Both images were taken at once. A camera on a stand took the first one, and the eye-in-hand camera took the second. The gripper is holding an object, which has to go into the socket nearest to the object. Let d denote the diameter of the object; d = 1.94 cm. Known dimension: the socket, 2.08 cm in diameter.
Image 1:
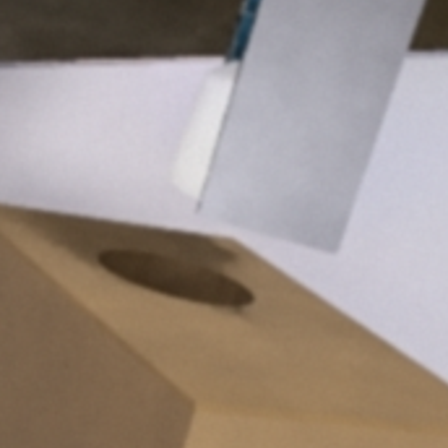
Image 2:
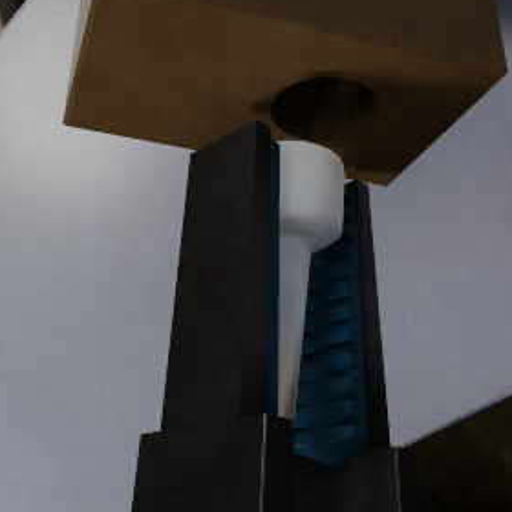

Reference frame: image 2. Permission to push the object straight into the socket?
Not yet. Tilt the object's tail end 3° right and 3° towards the camera, pivoting on its leading end. Move the object 6 mm right. Then guide it straight in.
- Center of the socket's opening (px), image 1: [175, 277]
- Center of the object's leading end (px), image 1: [242, 202]
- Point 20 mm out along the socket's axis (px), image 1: [218, 121]
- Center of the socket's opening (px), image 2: [324, 110]
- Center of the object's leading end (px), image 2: [291, 165]
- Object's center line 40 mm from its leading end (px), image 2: [281, 381]
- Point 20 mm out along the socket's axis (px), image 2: [328, 202]
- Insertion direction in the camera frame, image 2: [0.02, -0.89, 0.46]
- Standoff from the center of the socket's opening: 12 mm
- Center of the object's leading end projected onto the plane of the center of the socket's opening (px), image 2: [290, 112]
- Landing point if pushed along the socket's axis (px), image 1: [215, 295]

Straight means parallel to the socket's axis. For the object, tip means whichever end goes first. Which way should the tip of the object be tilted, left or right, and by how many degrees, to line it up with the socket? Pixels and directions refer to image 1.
Right, 4 degrees

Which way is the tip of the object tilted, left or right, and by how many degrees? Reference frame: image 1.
Left, 4 degrees

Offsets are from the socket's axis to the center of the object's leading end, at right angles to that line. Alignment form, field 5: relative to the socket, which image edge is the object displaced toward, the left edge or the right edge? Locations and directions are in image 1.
Right edge
